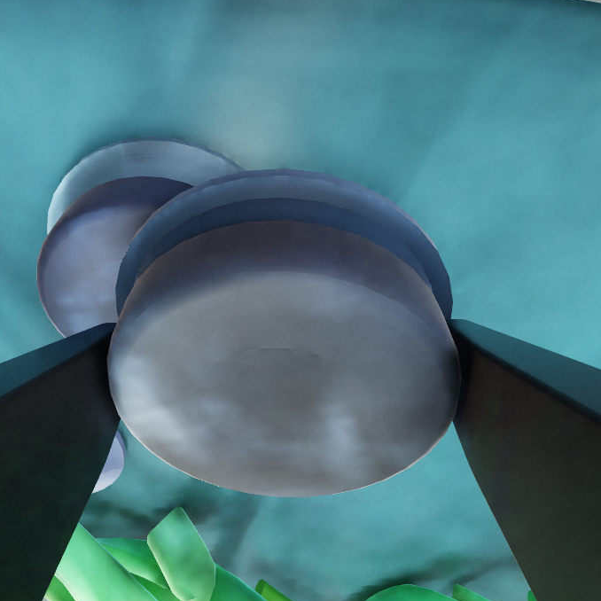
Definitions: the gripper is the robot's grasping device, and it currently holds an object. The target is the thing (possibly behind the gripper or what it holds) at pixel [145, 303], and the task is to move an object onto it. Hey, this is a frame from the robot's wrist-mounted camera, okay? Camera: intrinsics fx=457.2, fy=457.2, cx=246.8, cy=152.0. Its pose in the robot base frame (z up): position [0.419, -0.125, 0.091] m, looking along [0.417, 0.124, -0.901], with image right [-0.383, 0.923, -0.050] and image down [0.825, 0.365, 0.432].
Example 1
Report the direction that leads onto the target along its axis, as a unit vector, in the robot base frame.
[0.00, 0.00, -1.00]

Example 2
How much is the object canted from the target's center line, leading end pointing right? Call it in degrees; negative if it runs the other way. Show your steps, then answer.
Leading end at x=279, y=306
10 mm back along its center line: x=279, y=355
If it were straight, that would be at x=280, y=354
The difference has a component of 0.7 px left
At about 6.45 px/mm, that's 0.7 / 6.45 = 0.1 mm
Its tail end leans asin(0.1 / 10) = 1° that way, so its leading end points right
Answer: +1

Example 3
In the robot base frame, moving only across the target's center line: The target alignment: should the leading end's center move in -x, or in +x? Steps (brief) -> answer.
Move right ≈ -24.9 mm, along [-0.22, 0.97, 0.00]
Move away from the camera ≈ 13.3 mm, along [0.97, 0.22, 0.00]
x: -24.9 × -0.22 + 13.3 × 0.97 = 18.4 mm
Answer: +x

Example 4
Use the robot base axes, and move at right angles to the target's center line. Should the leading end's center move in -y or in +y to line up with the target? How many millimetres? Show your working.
Move right ≈ -24.9 mm, along [-0.22, 0.97, 0.00]
Move away from the camera ≈ 13.3 mm, along [0.97, 0.22, 0.00]
y: -24.9 × 0.97 + 13.3 × 0.22 = -21.2 mm
Answer: -y, 21.2 mm

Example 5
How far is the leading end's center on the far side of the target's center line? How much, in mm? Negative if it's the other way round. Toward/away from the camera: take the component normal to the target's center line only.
-13.3

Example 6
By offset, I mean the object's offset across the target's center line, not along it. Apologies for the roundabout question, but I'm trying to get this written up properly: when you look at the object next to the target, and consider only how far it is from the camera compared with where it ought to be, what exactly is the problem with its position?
It's too close to the camera

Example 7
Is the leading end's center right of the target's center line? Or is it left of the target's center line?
Right

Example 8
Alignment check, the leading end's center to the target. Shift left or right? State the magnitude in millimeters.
Left, 24.9 mm

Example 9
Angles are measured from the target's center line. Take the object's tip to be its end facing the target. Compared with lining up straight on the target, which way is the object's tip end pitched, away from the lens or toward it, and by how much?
Toward the lens, 2°
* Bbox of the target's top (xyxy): [33, 209, 256, 379]
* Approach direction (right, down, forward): [0.05, -0.43, 0.90]
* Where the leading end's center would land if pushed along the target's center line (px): x=278, y=272
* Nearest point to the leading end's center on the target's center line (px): x=133, y=337
